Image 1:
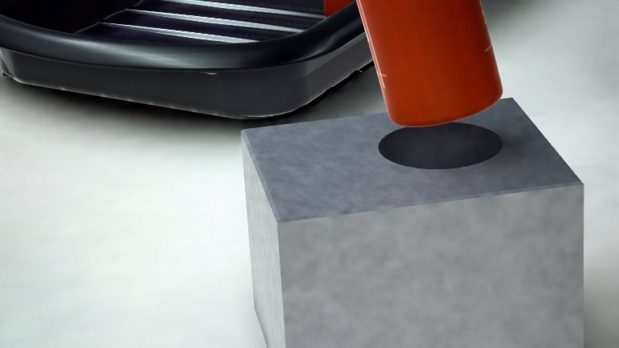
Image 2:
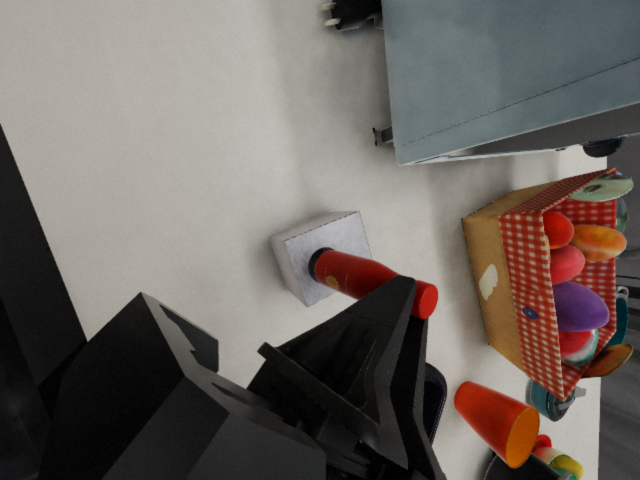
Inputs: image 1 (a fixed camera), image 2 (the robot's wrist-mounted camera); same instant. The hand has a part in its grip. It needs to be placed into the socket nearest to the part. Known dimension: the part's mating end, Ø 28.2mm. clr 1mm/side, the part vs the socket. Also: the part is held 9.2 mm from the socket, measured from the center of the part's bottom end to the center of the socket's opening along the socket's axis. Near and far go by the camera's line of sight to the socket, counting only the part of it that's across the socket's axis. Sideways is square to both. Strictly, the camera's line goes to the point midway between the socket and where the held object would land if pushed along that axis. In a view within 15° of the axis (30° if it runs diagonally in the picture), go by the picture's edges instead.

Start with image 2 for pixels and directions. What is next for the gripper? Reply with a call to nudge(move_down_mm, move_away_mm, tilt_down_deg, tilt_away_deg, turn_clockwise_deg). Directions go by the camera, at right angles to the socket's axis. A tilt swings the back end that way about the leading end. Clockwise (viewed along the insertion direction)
nudge(-0.5, 2.3, 2, -14, 0)
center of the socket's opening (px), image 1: [440, 144]
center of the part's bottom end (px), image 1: [448, 110]
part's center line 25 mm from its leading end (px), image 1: [422, 11]
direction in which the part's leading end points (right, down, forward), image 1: [0.27, 0.92, 0.28]
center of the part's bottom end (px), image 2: [328, 267]
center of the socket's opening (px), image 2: [325, 265]
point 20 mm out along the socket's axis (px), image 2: [337, 270]
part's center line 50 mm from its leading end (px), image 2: [380, 286]
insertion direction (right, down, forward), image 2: [-0.42, -0.09, 0.90]
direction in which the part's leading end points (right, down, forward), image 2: [-0.62, -0.14, 0.77]
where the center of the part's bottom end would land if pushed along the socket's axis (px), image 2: [322, 265]
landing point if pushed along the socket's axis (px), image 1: [449, 145]
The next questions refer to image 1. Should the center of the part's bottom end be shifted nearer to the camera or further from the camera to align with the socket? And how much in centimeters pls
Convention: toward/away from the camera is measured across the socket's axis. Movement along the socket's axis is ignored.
further, 0.08 cm
